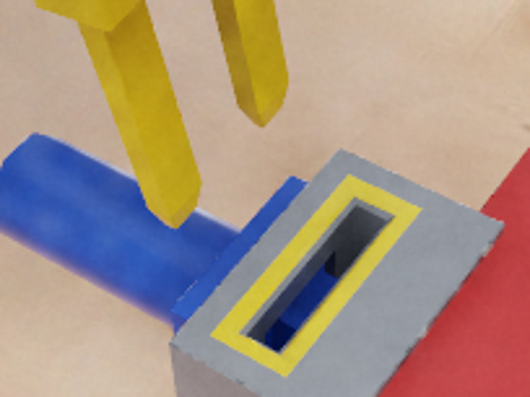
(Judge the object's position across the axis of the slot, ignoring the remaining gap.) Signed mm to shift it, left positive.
-12 mm

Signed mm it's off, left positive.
12 mm

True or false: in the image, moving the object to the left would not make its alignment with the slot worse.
False

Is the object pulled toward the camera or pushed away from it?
pushed

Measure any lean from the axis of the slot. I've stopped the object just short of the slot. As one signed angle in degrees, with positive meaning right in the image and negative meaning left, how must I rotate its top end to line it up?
10°
